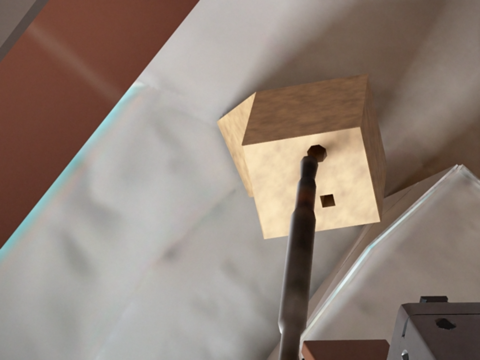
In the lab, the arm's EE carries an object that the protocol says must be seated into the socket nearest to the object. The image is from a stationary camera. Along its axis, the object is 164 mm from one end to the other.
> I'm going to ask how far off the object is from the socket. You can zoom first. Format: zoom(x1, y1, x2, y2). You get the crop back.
zoom(260, 110, 360, 210)
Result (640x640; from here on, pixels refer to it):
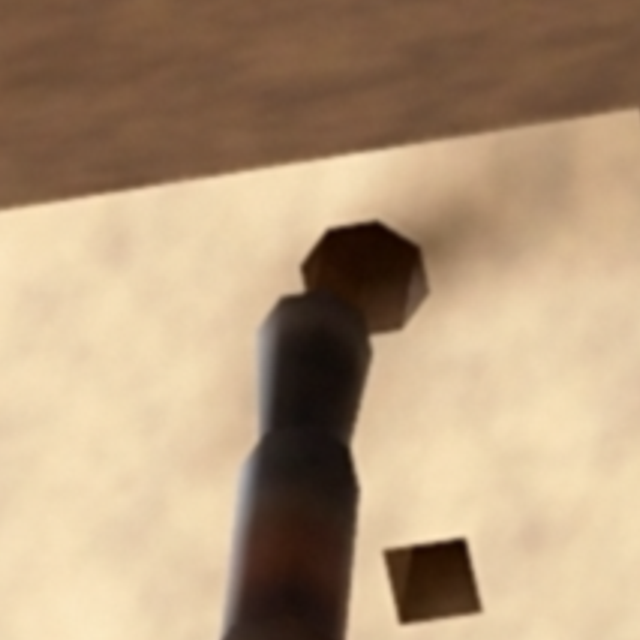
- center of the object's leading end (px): (315, 334)
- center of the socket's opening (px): (364, 279)
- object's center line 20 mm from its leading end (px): (300, 479)
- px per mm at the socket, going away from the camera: 15.5
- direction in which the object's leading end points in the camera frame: [0.08, -0.42, 0.90]
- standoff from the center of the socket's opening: 4.2 mm
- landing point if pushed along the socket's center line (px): (321, 304)
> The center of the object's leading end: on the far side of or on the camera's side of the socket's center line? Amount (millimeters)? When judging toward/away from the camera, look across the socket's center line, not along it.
2.2 mm to the far side
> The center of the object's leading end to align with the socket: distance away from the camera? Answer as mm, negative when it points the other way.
-2.2
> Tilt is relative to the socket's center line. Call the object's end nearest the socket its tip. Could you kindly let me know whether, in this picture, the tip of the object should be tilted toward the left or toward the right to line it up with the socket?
The tip should be tilted toward the right.
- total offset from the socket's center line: 3.1 mm
